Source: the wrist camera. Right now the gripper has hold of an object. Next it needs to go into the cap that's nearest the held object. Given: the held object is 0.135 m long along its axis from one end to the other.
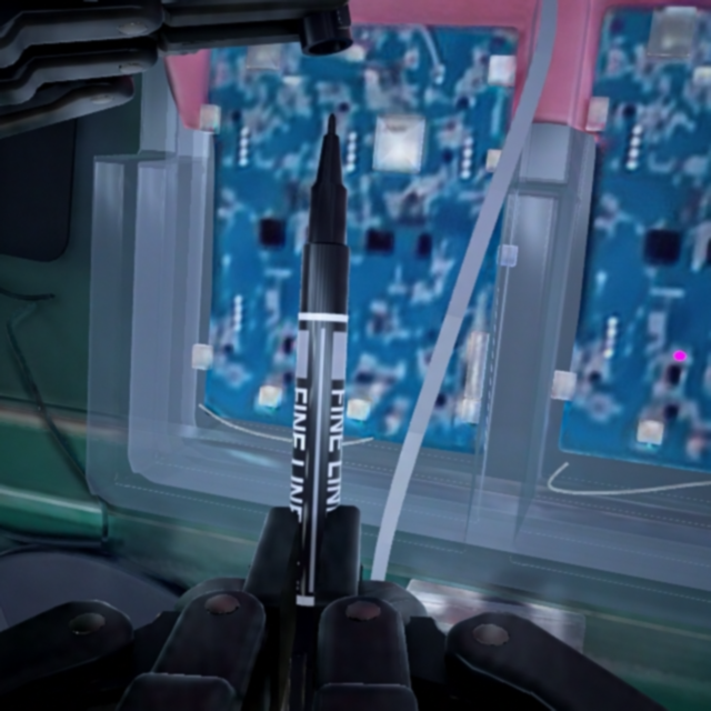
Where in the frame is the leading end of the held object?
(332, 113)

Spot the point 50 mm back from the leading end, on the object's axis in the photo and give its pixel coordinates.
(320, 364)

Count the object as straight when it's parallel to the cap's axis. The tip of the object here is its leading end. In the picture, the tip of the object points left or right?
right

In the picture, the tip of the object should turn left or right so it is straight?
left

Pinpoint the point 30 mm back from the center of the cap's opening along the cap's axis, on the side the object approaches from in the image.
(350, 190)

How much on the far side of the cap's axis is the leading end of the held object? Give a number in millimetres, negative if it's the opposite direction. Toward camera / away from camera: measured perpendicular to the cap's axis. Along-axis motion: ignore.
-8.8

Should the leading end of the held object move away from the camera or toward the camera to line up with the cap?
away

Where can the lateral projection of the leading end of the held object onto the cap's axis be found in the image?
(339, 122)

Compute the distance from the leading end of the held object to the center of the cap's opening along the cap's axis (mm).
15.7 mm

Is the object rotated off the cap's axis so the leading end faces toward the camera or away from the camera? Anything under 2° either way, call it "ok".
away

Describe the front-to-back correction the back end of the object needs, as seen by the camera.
Leaning away from the camera

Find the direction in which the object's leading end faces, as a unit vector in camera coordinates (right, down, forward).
[0.05, -1.00, -0.02]

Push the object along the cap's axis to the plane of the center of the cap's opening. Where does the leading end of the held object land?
(319, 34)

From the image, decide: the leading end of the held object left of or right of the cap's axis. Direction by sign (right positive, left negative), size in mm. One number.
-1.1

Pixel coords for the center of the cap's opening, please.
(327, 46)

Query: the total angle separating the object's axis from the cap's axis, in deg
13°
